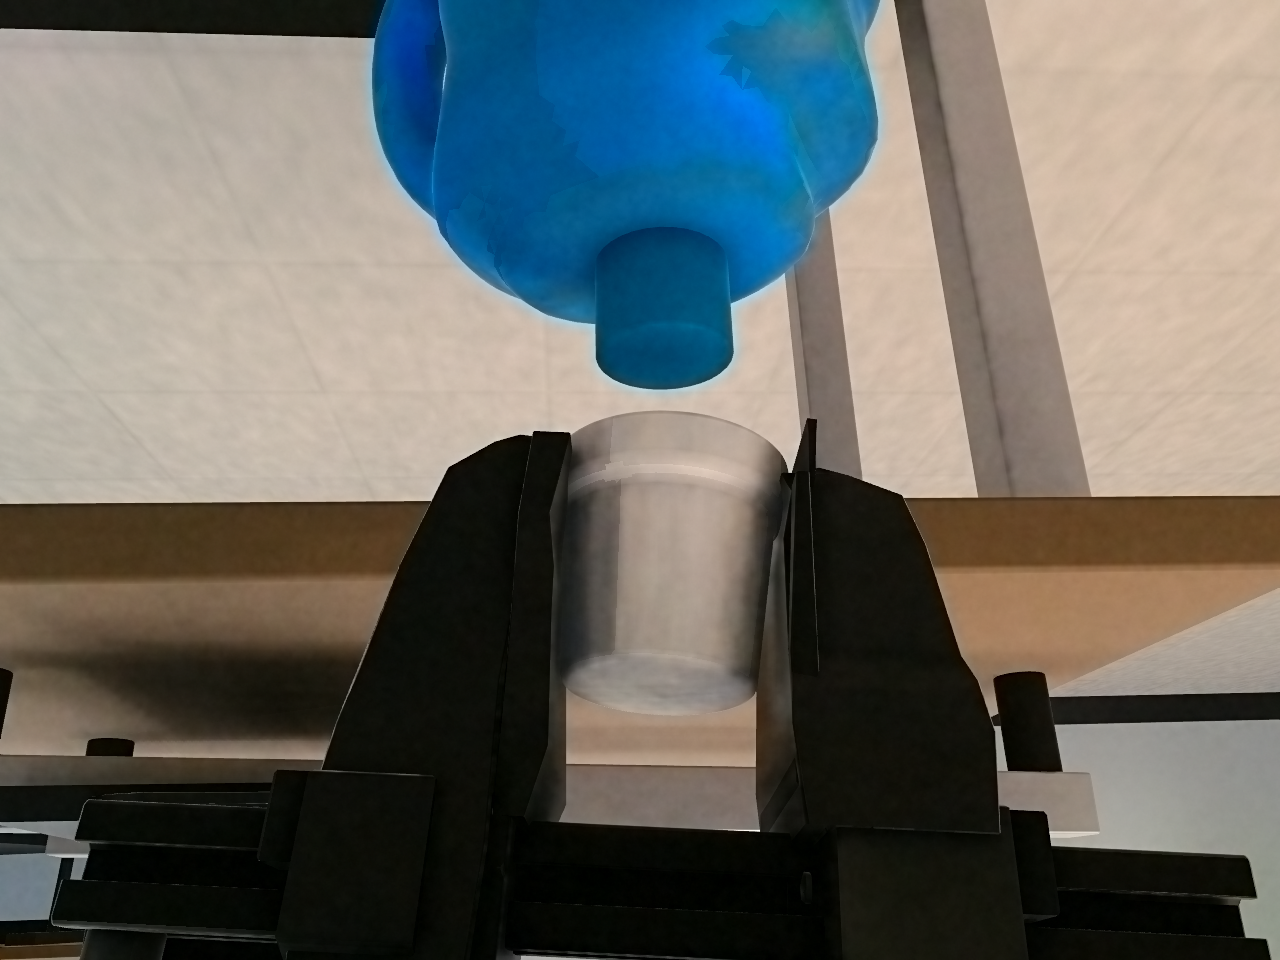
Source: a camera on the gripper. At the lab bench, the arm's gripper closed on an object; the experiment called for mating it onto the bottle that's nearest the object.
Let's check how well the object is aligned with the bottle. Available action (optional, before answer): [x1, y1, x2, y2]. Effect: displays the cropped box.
[390, 250, 1000, 860]
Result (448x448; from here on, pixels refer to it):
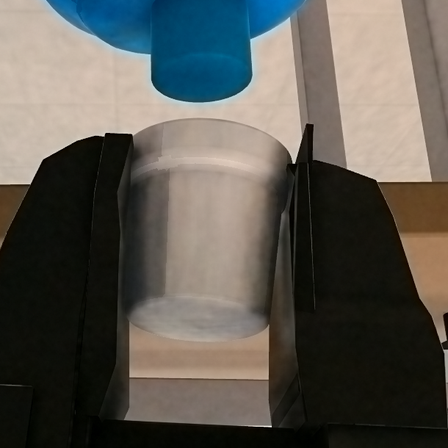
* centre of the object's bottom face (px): [206, 161]
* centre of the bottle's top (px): [201, 80]
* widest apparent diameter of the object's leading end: 172 px
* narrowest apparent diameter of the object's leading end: 84 px
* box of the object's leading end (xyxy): [120, 115, 292, 199]
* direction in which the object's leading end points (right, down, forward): [0.07, -0.88, 0.47]
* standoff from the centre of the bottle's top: 13 mm
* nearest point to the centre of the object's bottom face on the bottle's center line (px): [205, 161]
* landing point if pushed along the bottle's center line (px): [202, 81]
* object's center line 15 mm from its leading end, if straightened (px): [211, 262]

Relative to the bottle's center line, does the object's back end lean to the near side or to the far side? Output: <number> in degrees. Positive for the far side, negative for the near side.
-6

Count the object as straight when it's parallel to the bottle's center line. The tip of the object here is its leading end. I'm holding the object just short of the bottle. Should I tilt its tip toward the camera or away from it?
Toward the camera.

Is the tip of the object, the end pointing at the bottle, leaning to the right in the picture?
Yes

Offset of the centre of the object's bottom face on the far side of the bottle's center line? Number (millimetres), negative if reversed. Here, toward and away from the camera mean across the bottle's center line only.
0
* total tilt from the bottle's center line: 8 degrees
